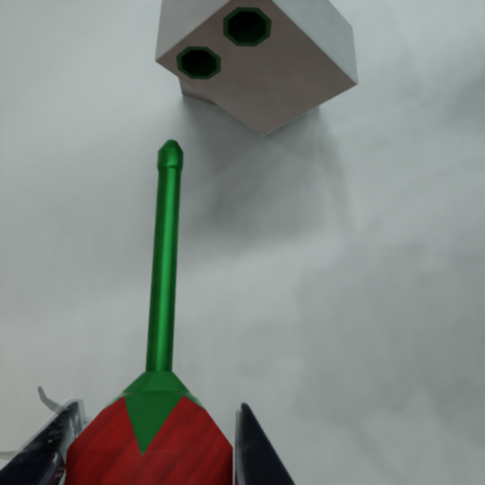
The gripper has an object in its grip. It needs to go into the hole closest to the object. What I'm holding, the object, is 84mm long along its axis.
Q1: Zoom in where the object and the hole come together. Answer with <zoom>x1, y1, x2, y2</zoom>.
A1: <zoom>0, 10, 270, 280</zoom>
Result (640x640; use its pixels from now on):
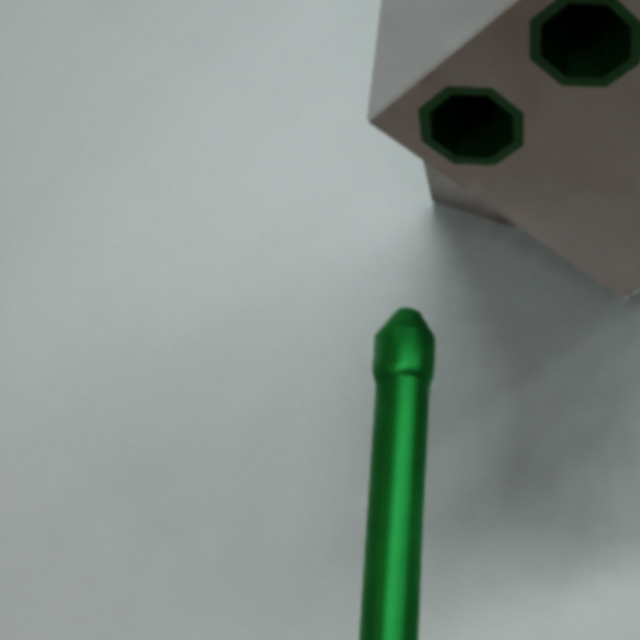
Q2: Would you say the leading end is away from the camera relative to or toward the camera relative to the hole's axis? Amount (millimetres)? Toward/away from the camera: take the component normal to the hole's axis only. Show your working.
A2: Leading end at (407, 313), hole at (471, 127)
Gap along the axis ≈ 26.6 mm
Pushed straight in, it lands at (425, 118)
Its miss has a component of 2.6 px toward the camera
Scale that way ≈ 6.56 px/mm
Offset = 2.6 / 6.56 = 0.4 mm
Final answer: toward, 0.4 mm
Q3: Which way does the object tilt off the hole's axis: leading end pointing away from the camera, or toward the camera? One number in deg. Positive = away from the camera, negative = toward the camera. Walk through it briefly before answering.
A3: Leading end at (407, 313)
30 mm back along its center line: (392, 587)
If it were straight, that would be at (382, 580)
The difference has a component of 6.3 px away from the camera
At about 4.12 px/mm, that's 6.3 / 4.12 = 1.5 mm
Its tail end leans asin(1.5 / 30) = 3° that way, so its leading end points toward the camera
Final answer: -3
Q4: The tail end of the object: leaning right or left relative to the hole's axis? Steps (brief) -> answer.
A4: Leading end at (407, 313)
30 mm back along its center line: (392, 587)
If it were straight, that would be at (382, 580)
The difference has a component of 9.7 px right
At about 10.87 px/mm, that's 9.7 / 10.87 = 0.9 mm
Its tail end leans asin(0.9 / 30) = 2° that way, so its leading end points left
Final answer: right
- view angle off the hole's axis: 46°
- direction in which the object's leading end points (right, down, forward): [-0.01, -0.93, 0.36]
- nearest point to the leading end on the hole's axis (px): (458, 320)
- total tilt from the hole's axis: 3°
